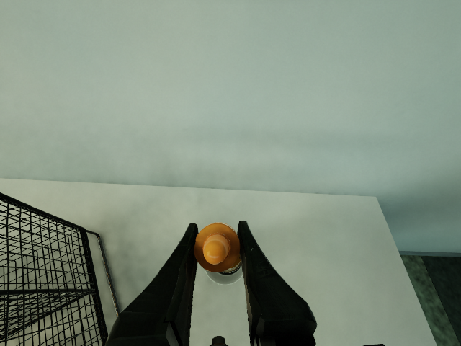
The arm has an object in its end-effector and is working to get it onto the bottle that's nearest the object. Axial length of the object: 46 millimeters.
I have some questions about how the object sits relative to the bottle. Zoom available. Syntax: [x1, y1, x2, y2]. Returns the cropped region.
[160, 200, 270, 310]
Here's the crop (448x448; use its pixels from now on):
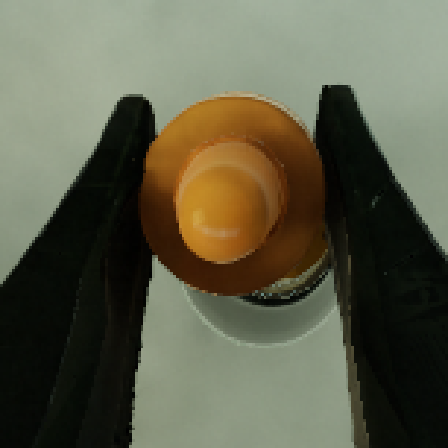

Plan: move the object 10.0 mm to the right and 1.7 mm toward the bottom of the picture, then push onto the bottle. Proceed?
Not yet. Swing the object's tail end 2° to the right and 14° toward the top of the picture, pivoting on its leading end. Then make that move, and push it straight on.

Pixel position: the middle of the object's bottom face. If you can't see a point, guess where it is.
(237, 180)

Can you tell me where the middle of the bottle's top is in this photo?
(278, 217)

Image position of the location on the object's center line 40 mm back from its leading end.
(226, 213)

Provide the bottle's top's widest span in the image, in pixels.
120 px

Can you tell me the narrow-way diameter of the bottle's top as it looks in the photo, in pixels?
109 px

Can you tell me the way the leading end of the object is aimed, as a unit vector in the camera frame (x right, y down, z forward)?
[-0.03, 0.27, 0.96]

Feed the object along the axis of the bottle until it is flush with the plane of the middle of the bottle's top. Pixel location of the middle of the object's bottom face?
(235, 208)
